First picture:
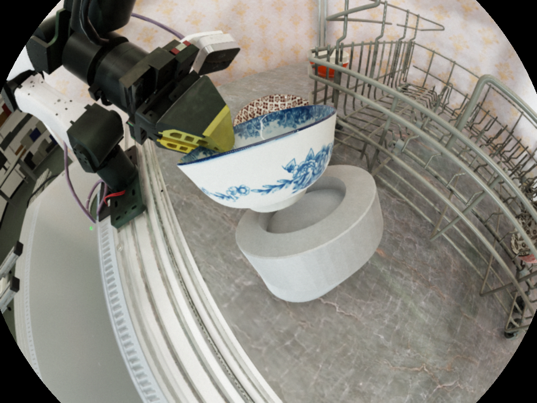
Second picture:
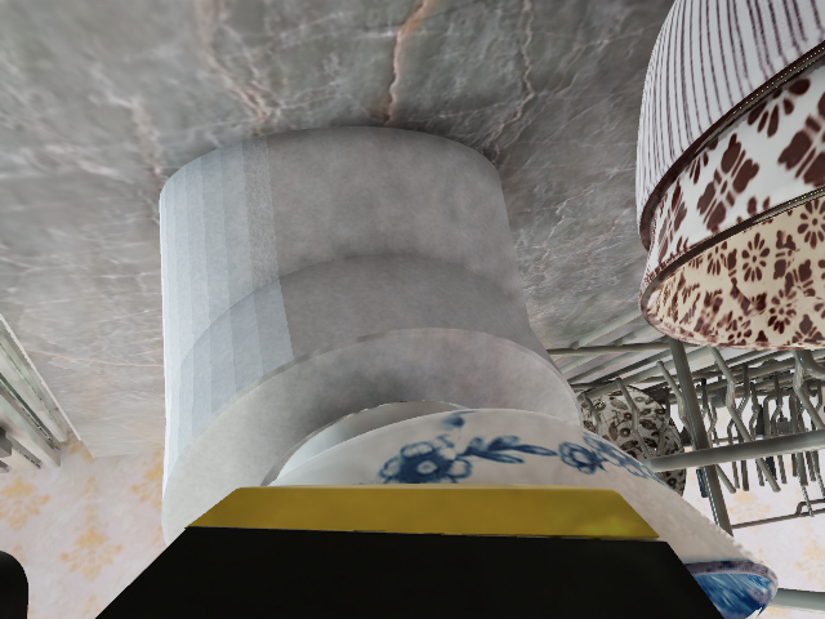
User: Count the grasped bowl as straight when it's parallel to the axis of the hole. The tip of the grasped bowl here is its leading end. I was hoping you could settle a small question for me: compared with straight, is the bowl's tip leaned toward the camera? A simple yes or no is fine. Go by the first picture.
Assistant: No

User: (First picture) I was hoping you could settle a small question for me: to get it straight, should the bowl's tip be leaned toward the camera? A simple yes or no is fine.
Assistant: Yes

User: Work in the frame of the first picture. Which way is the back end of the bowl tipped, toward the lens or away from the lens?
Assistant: Toward the lens

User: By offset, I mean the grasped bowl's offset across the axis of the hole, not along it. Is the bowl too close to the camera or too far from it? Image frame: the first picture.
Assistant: Too far

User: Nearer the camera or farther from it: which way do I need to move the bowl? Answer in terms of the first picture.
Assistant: Nearer the camera.

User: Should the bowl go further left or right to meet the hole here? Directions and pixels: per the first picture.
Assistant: right

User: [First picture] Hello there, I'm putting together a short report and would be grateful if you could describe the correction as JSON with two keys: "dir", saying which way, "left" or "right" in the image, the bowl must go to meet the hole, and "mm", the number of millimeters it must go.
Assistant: {"dir": "right", "mm": 13.7}

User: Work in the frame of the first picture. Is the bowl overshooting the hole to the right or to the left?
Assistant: left

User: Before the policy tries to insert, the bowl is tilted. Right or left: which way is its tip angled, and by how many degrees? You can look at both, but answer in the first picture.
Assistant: Left, 8 degrees

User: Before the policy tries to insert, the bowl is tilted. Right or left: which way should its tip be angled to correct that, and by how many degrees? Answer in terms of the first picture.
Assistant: Right, 8 degrees

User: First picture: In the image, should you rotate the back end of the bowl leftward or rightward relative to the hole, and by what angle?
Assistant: Leftward, 8°
